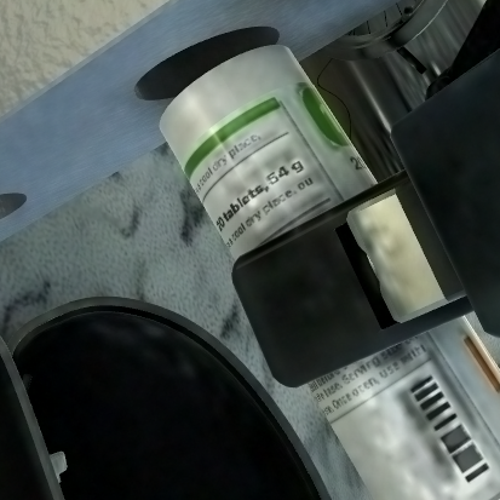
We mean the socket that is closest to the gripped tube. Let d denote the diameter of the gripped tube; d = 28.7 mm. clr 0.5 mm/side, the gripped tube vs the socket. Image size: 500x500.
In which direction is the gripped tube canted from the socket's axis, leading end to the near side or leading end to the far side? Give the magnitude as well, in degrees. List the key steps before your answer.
If it were straight, the gripped tube would be seen about 76° from end-on
It's seen about 71° from end-on
Its rear end leans 76 - 71 = 5° to the near side, so its leading end points to the far side
Final answer: Far side, 5 degrees
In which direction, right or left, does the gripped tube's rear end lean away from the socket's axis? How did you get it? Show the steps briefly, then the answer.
Leading end at (226, 90)
50 mm back along its center line: (372, 329)
If it were straight, that would be at (336, 348)
The difference has a component of 40.4 px right
At about 5.85 px/mm, that's 40.4 / 5.85 = 6.9 mm
Its rear end leans asin(6.9 / 50) = 8° that way, so its leading end points left
Final answer: Right
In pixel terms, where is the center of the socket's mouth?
(207, 64)
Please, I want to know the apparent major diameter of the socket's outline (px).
157 px
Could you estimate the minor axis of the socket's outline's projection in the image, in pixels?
44 px
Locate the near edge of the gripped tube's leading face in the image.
(215, 66)
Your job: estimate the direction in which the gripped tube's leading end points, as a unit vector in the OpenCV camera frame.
[-0.51, -0.79, 0.35]
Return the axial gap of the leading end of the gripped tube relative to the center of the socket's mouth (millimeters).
5.9 mm
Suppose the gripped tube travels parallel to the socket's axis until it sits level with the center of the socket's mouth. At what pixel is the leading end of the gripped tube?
(214, 63)
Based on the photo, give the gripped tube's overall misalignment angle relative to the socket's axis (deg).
9 degrees
